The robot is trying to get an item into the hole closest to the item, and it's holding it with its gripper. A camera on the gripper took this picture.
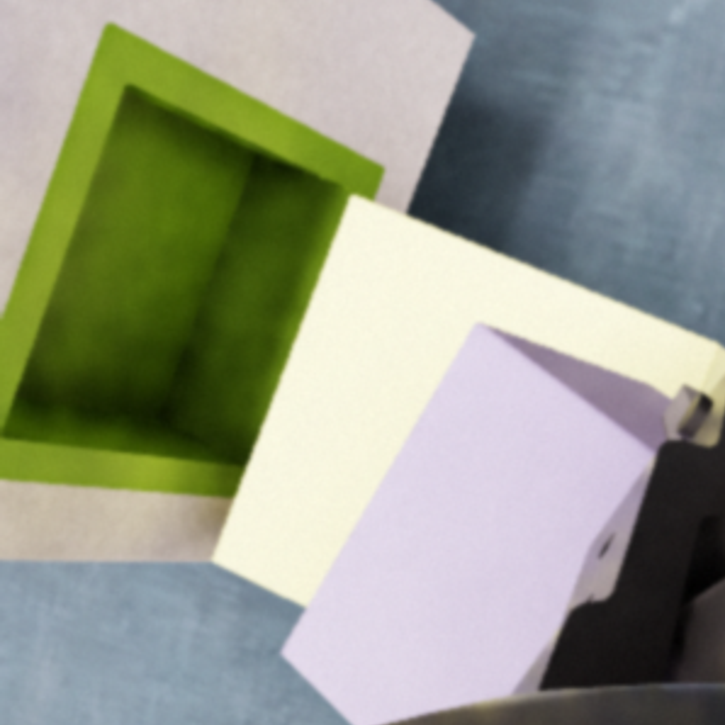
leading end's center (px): (482, 505)
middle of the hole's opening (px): (195, 301)
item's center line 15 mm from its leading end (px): (556, 566)
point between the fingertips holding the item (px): (633, 608)
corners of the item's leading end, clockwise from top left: (474, 318), (650, 383), (487, 641), (277, 653)
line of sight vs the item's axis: 61 degrees
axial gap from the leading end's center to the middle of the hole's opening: 67.3 mm
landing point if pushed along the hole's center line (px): (152, 339)
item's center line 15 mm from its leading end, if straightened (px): (569, 548)
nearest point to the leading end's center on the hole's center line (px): (522, 457)
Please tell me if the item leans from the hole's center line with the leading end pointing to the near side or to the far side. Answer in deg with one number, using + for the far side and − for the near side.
2
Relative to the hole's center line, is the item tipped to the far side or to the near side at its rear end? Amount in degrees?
near side, 2 degrees
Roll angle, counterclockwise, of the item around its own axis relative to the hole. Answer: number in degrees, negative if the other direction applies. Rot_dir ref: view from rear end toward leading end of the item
1
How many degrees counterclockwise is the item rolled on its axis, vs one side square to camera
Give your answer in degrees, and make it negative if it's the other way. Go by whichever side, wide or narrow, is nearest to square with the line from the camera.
17
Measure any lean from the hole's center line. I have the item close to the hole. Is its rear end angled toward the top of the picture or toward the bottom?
Bottom
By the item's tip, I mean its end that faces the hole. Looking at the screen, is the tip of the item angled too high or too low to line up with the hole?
Too high
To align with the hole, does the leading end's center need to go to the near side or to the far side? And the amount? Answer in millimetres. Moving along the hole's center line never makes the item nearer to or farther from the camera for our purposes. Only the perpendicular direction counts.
far side, 4.8 mm
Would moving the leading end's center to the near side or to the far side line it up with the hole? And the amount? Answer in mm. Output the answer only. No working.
far side, 4.8 mm
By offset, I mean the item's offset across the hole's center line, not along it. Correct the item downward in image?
No
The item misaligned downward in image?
Yes
